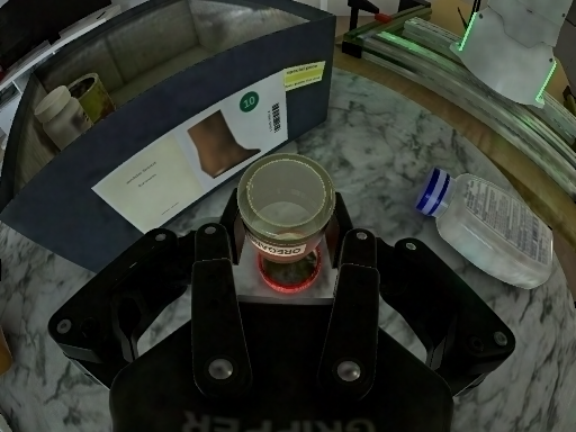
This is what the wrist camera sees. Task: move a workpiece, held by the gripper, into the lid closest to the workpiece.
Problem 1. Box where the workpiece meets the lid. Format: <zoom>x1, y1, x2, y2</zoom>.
<zoom>210, 150, 380, 320</zoom>
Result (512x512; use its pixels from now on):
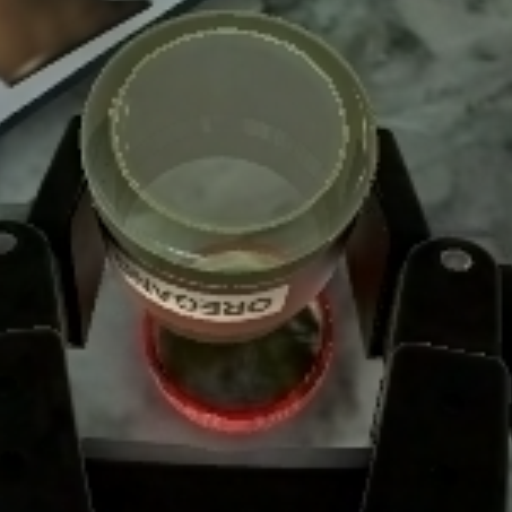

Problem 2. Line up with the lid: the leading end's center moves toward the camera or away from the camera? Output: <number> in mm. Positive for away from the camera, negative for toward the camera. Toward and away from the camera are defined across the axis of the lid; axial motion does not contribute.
-7.5

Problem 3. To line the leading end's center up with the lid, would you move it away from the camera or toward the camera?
toward

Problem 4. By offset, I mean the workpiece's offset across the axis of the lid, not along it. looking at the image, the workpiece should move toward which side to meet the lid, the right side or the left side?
the right side

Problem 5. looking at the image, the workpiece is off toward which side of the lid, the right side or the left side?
the left side

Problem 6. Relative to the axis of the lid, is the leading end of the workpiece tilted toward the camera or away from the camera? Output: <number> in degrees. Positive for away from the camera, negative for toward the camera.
+3.4

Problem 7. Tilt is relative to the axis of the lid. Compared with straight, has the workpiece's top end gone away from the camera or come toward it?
Toward

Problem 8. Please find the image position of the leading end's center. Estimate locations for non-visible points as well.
[221, 246]

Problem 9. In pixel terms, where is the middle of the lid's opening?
[237, 326]

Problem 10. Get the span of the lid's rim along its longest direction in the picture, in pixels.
176

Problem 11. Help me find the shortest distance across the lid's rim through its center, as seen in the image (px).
164

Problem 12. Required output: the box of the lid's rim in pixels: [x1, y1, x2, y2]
[150, 247, 325, 411]

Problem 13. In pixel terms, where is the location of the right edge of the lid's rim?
[326, 315]

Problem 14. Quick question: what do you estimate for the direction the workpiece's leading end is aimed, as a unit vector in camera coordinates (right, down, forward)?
[-0.04, 0.42, 0.91]

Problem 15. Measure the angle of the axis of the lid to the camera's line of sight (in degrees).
18.9

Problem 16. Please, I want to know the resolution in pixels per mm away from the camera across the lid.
4.1

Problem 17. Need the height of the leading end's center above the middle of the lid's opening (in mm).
28.0

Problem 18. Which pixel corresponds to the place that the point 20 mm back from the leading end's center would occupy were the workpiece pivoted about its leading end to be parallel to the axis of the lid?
[215, 199]

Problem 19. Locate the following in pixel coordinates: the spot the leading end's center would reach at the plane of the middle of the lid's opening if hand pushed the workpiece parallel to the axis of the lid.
[227, 296]
